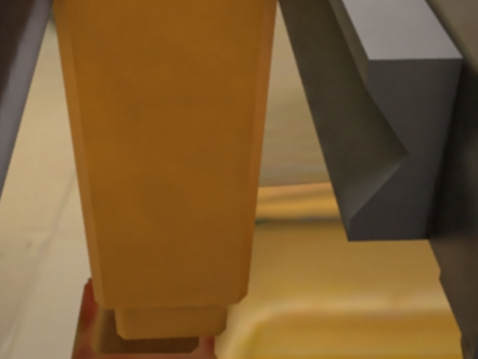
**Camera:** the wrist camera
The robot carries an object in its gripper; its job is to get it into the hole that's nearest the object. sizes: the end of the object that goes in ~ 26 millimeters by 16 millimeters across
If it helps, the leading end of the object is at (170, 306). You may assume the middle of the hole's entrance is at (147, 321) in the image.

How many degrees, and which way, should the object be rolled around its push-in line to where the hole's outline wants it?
7° clockwise.
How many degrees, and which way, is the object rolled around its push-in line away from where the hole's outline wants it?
7° counterclockwise.
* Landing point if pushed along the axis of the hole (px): (174, 317)
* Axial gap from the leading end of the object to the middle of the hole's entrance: 5.0 mm
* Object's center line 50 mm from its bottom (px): (168, 179)
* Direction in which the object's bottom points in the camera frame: [0.00, 0.73, 0.68]
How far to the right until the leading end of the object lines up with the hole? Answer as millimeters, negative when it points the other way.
-6.7
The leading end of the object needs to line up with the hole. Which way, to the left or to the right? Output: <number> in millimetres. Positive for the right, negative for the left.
-6.7
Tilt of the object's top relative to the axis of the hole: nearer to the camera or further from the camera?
Nearer
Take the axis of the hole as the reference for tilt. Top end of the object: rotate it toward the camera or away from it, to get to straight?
Away
